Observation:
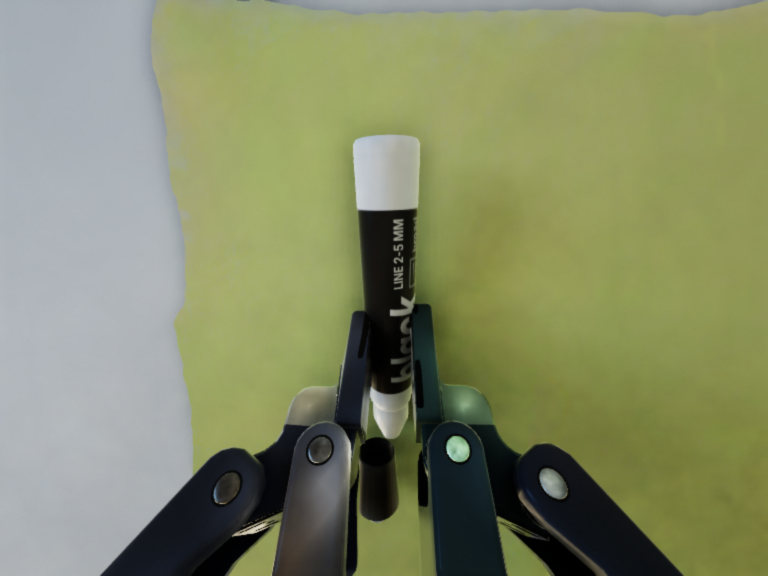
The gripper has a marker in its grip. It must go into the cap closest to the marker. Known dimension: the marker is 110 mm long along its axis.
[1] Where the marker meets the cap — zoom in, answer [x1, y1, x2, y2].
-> [280, 290, 500, 510]
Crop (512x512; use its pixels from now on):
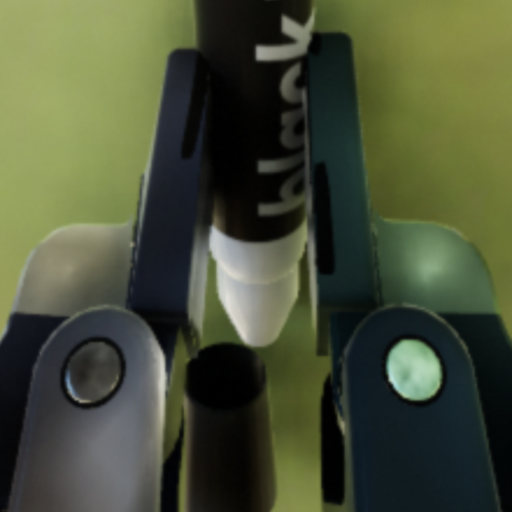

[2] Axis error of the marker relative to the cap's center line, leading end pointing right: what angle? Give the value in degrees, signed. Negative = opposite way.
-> +1

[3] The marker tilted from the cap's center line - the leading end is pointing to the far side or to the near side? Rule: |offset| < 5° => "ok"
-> far side

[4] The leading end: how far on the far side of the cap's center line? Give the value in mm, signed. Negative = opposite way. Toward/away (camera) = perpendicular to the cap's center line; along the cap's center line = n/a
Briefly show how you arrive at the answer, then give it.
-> Leading end at x=258, y=327, cap at x=224, y=375
Gap along the axis ≈ 5.1 mm
Pushed straight in, it lands at x=258, y=351
Its miss has a component of 23.6 px to the far side
Scale that way ≈ 4.33 px/mm
Offset = 23.6 / 4.33 = 5.5 mm
So: +5.5

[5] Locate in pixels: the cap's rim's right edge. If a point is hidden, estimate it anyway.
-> x=266, y=374

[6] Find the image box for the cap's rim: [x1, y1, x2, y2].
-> [183, 344, 265, 410]

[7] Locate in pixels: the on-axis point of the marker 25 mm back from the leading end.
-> x=257, y=220

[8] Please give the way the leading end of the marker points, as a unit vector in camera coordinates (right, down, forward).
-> [0.02, 0.93, 0.36]

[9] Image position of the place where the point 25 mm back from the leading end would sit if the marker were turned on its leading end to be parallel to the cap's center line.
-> x=258, y=203

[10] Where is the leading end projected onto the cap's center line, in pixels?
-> x=224, y=350
